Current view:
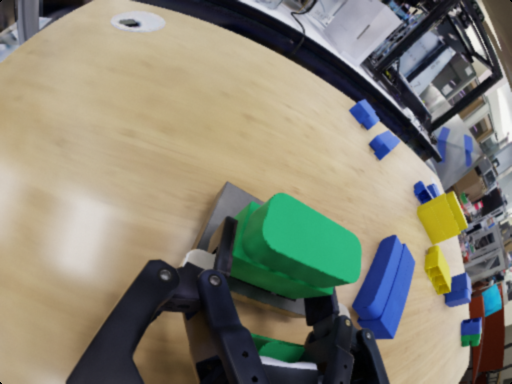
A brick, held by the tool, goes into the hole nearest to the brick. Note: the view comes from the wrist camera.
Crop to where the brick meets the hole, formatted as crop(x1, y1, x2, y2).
crop(150, 154, 380, 384)
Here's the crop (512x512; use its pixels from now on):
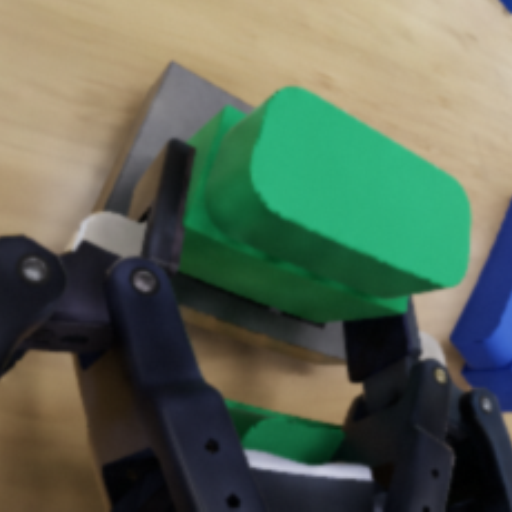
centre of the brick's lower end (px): [247, 244]
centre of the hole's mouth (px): [254, 249]
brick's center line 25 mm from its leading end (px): [293, 227]
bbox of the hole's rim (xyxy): [140, 157, 343, 329]
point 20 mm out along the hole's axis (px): [290, 237]
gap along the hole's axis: 3 mm
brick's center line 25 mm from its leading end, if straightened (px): [294, 228]
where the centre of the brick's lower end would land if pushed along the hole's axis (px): [242, 245]
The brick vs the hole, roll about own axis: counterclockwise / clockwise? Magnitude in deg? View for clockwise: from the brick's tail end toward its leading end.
0.3° counterclockwise
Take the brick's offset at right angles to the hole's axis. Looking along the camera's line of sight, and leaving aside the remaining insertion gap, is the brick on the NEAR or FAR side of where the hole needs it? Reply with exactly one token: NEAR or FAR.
NEAR
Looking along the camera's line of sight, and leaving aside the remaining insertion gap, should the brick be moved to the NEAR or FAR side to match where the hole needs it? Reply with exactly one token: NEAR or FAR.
FAR
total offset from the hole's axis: 4 mm
